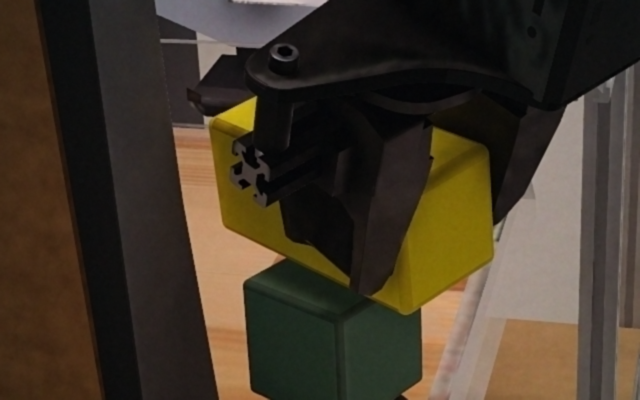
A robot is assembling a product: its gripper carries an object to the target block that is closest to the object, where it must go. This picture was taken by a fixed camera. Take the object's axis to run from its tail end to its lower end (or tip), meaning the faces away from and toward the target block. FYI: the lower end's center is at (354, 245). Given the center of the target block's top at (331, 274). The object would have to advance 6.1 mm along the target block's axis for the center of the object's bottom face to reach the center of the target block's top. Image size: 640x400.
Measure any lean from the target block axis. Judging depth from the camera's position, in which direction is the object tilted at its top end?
Toward the camera's position
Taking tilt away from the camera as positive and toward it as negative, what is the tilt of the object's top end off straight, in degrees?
-4°
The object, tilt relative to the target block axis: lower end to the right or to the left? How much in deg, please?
3 degrees right
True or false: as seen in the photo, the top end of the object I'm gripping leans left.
True
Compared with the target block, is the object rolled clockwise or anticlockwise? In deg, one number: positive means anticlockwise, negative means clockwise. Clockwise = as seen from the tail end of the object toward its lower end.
-5
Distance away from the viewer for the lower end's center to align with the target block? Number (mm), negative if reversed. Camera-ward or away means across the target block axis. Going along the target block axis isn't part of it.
-2
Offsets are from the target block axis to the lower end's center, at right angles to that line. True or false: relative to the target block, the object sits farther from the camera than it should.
True
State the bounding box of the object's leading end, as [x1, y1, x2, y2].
[220, 180, 497, 320]
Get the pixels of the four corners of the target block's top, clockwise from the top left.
(239, 280), (325, 232), (423, 267), (338, 319)
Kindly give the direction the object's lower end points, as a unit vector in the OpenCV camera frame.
[0.10, 0.86, 0.49]
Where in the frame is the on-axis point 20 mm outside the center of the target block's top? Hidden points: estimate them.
(327, 193)
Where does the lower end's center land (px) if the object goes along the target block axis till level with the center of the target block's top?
(355, 269)
